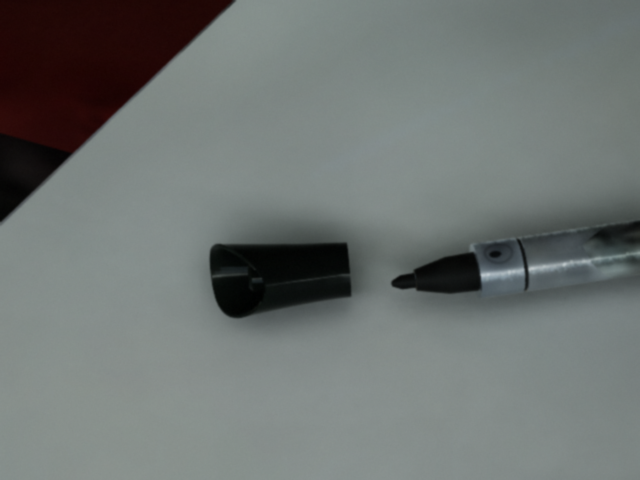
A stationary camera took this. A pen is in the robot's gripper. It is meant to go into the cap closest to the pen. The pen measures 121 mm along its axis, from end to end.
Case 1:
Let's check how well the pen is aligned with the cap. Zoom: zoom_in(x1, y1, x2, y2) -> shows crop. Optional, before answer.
zoom_in(310, 210, 510, 410)
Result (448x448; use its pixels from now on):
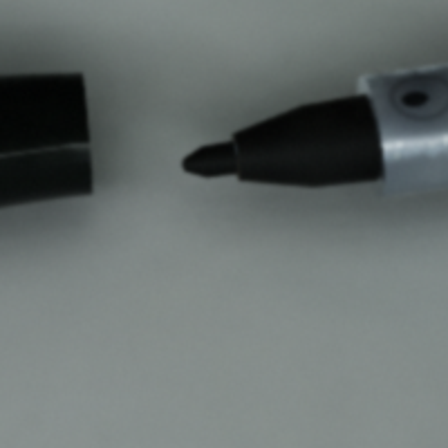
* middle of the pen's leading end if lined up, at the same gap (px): (176, 127)

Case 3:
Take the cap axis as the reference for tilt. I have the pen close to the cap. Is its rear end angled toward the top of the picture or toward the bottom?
Top

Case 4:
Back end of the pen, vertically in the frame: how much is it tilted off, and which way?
4.0°, up
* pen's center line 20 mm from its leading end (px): (340, 142)
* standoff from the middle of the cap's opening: 11 mm
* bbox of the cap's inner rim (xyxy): [82, 80, 91, 187]
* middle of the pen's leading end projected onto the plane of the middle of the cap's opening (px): (91, 172)
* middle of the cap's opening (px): (87, 133)

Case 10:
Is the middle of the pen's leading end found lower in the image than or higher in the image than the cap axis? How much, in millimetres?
5 mm lower

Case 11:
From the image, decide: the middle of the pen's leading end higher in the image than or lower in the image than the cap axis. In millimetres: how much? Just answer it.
5 mm lower
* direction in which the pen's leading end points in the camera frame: [-0.99, 0.14, -0.06]
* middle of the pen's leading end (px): (181, 165)
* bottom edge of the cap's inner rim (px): (91, 188)
